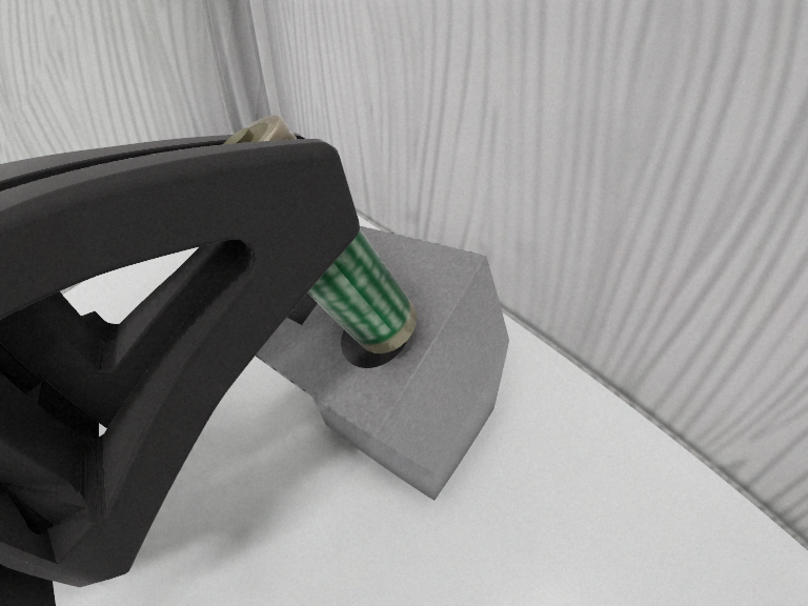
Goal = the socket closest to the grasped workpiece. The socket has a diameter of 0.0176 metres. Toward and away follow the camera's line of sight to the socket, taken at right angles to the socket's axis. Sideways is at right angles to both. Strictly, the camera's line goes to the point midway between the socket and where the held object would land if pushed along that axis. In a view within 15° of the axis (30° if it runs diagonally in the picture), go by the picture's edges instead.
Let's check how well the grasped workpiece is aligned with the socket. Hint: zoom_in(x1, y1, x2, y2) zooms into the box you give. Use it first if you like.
zoom_in(280, 210, 500, 430)
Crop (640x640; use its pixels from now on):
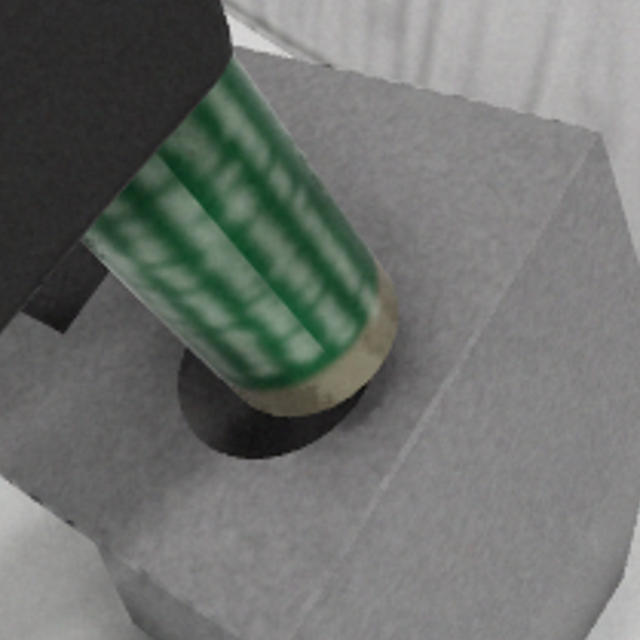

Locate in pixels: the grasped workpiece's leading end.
(314, 336)

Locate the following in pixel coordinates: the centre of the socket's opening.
(275, 358)

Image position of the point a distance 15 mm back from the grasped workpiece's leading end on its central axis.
(217, 221)

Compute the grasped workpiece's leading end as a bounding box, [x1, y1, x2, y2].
[230, 256, 403, 422]

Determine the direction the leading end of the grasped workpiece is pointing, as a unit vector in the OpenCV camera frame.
[0.39, 0.53, 0.75]

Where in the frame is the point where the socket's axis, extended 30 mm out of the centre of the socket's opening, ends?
(76, 115)

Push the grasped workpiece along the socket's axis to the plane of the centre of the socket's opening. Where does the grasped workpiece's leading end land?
(337, 367)

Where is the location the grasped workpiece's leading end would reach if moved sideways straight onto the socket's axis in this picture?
(250, 328)

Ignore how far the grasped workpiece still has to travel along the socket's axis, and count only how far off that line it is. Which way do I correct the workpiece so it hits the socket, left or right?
left

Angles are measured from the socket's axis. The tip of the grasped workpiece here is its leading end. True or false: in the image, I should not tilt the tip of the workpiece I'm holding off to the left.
False

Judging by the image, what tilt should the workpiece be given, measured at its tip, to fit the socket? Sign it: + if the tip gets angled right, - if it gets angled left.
-2°

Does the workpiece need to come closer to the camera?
No.

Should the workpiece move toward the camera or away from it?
away

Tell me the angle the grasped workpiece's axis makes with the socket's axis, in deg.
2
